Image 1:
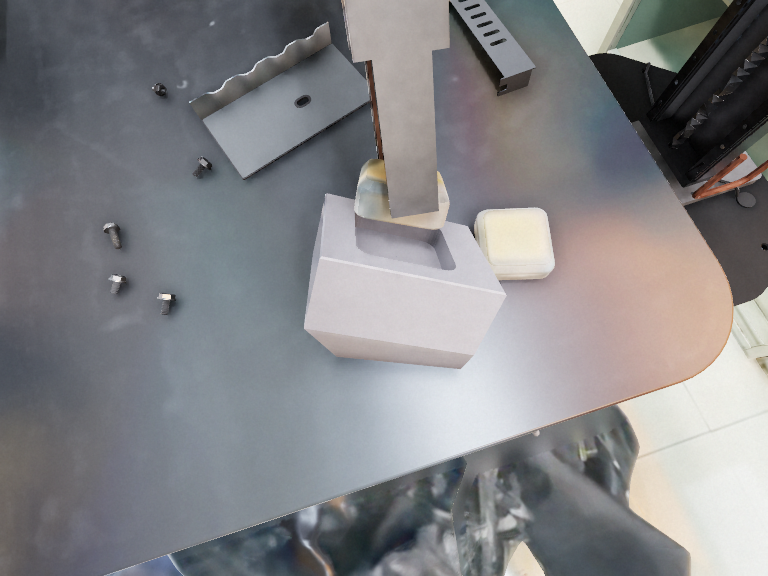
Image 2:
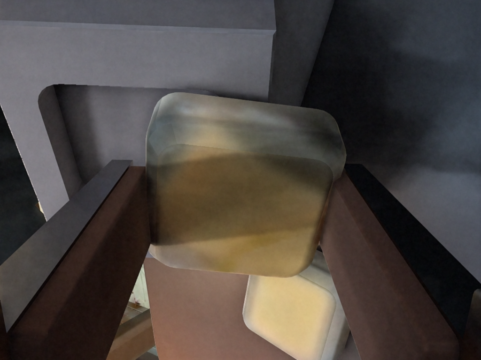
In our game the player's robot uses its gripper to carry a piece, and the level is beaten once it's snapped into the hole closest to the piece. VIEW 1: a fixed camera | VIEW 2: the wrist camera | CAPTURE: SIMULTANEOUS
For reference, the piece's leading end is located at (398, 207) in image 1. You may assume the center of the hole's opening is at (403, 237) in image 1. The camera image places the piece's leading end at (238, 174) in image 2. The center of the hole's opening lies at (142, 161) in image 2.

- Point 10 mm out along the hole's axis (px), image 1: (411, 212)
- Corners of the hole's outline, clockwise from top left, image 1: (353, 206), (439, 226), (459, 273), (356, 251)
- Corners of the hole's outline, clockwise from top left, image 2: (30, 82), (229, 90), (227, 222), (74, 217)
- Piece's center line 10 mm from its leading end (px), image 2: (238, 207)
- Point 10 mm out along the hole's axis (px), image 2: (132, 196)
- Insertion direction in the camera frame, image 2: [0.02, -0.68, 0.73]
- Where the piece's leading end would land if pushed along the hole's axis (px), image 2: (239, 164)
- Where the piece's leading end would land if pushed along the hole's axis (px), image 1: (396, 214)
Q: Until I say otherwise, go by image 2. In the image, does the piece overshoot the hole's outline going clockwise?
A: Yes.
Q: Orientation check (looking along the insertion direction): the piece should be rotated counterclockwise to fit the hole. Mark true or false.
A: True
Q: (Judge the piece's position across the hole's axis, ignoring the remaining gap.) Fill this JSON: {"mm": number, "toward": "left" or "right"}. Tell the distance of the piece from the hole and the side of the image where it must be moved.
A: {"mm": 19.3, "toward": "left"}
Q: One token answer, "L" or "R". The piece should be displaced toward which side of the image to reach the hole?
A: L
